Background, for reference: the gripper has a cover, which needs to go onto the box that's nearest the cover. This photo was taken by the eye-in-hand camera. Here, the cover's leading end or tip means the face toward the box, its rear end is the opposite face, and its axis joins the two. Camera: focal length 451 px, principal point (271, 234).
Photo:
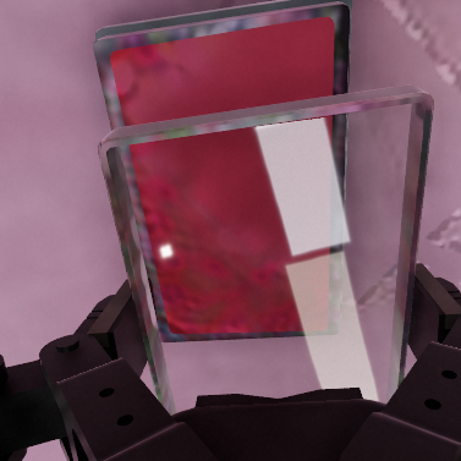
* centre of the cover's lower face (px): (273, 304)
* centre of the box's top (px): (235, 209)
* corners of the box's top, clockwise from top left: (79, 21), (352, 5), (340, 336), (159, 345)
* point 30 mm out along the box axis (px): (230, 257)
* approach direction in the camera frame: [-0.01, -0.51, 0.86]
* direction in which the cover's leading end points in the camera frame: [-0.02, -0.47, 0.88]
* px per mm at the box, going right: 2.9
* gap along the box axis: 29.5 mm
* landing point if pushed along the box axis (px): (272, 253)

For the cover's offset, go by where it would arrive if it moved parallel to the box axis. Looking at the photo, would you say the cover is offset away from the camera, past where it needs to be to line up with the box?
Yes

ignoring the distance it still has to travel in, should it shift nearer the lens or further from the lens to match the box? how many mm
nearer the lens, 17.5 mm

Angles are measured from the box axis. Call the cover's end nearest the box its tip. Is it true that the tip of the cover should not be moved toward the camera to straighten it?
No

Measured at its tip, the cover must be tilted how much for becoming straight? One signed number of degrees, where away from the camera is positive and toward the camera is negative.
-2.6°

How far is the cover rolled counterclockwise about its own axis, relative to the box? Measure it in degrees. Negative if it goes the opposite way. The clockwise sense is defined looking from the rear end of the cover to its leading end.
0.4
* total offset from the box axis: 22.1 mm
